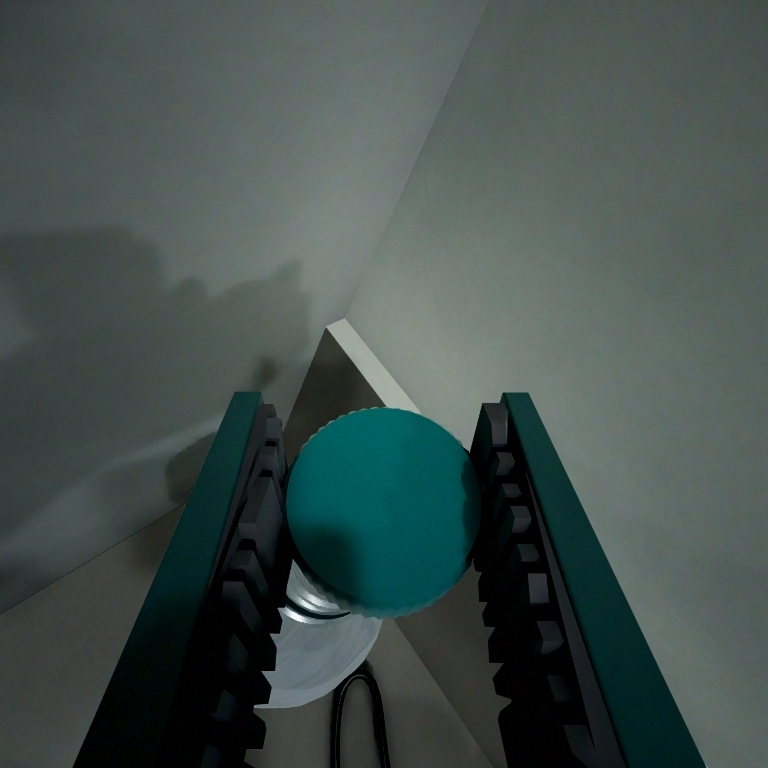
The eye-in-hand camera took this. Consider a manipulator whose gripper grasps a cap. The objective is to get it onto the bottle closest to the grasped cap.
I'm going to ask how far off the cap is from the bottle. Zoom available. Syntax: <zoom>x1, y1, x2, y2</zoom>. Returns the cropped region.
<zoom>210, 340, 510, 640</zoom>
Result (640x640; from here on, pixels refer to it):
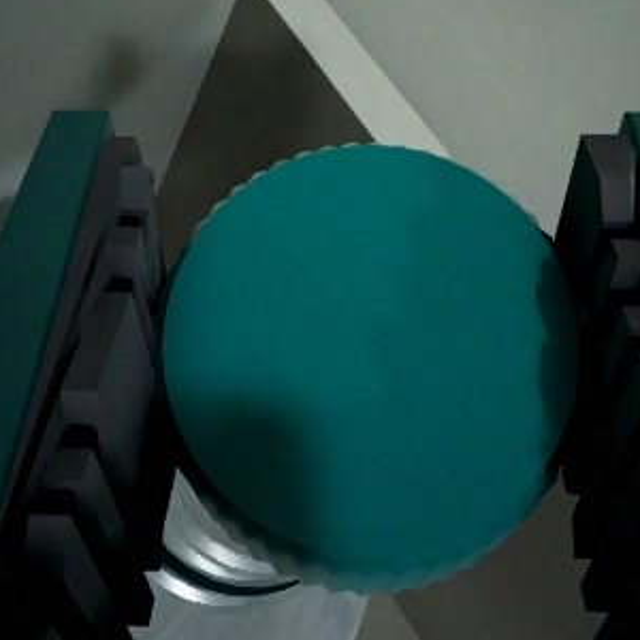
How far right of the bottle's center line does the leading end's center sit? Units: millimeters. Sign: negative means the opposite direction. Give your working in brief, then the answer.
Leading end at (368, 373), bottle at (281, 427)
Gap along the axis ≈ 25.0 mm
Pushed straight on, it lands at (284, 428)
Its miss has a component of 3.6 px right
Scale that way ≈ 9.3 px/mm
Offset = 3.6 / 9.3 = 0.4 mm
Answer: 0.4
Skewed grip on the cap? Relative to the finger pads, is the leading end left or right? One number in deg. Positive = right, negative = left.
0
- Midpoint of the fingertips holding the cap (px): (366, 224)
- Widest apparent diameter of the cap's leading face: 400 px
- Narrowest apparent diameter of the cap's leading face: 391 px
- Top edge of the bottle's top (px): (287, 295)
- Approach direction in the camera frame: [-0.35, 0.48, 0.80]
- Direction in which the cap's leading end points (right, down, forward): [-0.02, 0.55, 0.84]
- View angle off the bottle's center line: 18°
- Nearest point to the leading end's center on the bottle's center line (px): (364, 372)
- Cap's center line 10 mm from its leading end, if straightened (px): (416, 341)
